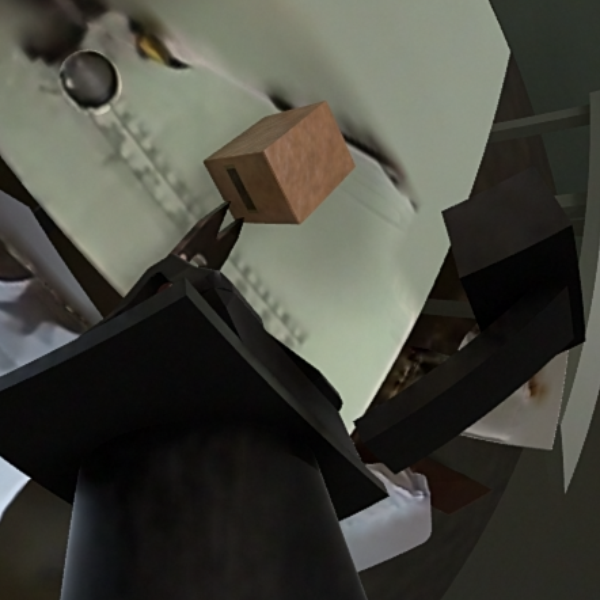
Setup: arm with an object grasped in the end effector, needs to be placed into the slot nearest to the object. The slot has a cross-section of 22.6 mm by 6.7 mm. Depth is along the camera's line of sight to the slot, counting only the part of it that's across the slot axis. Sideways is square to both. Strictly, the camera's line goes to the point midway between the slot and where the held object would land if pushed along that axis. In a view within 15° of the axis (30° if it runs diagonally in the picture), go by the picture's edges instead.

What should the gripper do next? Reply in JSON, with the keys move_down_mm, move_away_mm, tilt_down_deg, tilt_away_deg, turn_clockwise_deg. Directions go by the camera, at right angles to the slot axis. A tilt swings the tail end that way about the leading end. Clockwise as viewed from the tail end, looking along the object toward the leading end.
{"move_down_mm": -5.3, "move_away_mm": -11.8, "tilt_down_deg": -12, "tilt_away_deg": 3, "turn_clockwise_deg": 3}
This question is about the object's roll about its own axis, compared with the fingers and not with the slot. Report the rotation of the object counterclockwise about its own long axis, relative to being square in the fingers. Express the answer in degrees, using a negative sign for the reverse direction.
2
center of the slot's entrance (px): (241, 189)
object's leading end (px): (234, 209)
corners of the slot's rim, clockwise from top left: (226, 169), (234, 168), (256, 209), (247, 209)
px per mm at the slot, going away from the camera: 1.2
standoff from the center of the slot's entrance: 3 mm
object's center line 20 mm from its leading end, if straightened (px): (205, 233)
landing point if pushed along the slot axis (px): (238, 206)
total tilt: 12°
